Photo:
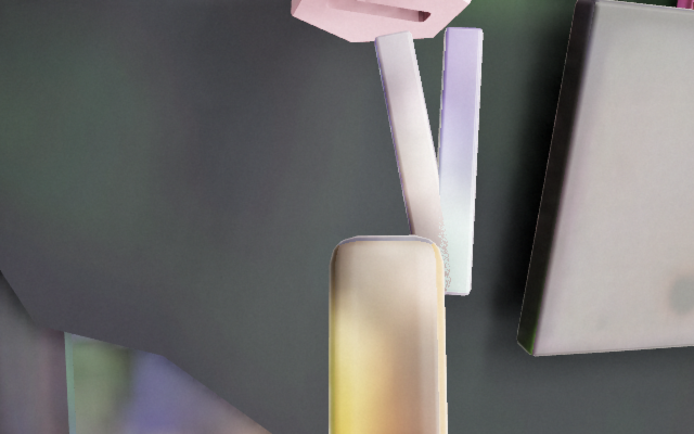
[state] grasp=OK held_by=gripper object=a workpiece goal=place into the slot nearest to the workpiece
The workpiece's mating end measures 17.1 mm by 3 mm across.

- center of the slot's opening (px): (378, 10)
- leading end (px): (428, 29)
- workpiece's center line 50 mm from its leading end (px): (431, 347)
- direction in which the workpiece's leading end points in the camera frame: [0.01, -0.98, 0.18]
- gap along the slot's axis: 8.2 mm
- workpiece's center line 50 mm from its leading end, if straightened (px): (423, 347)

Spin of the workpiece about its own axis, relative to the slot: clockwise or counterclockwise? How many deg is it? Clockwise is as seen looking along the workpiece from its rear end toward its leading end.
counterclockwise, 21.4°

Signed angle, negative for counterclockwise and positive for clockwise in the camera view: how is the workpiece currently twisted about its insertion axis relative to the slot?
-21.4°

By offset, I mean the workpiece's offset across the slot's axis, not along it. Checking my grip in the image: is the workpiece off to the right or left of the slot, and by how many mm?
Right, 8.4 mm

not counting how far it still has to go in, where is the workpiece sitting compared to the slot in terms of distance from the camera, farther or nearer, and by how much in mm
nearer, 10.9 mm
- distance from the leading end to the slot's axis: 13.7 mm
